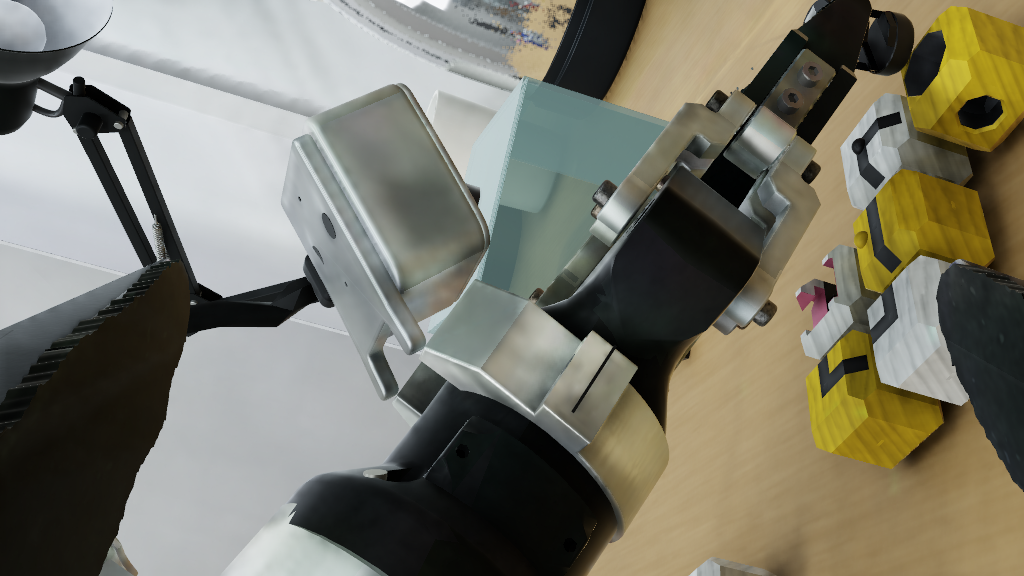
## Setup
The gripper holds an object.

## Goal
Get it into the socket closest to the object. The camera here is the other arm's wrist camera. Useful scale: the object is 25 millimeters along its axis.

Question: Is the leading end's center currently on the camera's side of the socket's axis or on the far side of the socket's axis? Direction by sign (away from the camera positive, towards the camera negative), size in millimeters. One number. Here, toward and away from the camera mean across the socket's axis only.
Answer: 6.1
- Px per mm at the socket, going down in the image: 3.9
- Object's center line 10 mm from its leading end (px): (866, 39)
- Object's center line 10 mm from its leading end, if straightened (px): (866, 34)
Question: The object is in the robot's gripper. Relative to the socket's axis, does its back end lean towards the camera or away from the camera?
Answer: Towards
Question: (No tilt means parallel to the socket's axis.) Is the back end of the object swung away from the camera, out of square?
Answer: No
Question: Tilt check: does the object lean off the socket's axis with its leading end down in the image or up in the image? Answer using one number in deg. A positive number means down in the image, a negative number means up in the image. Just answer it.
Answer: -7
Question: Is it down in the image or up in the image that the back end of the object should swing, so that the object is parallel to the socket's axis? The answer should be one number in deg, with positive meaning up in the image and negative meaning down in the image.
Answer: 7
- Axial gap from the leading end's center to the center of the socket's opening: 5.7 mm
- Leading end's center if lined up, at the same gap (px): (905, 56)
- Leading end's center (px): (899, 46)
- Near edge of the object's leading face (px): (914, 50)
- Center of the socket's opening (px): (924, 63)
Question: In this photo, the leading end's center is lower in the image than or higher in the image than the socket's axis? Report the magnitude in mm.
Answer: 2.1 mm higher
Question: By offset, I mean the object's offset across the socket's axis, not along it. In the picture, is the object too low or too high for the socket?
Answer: It's too high in the picture.
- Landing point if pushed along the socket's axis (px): (917, 52)
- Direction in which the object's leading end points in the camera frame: [0.96, 0.12, 0.24]
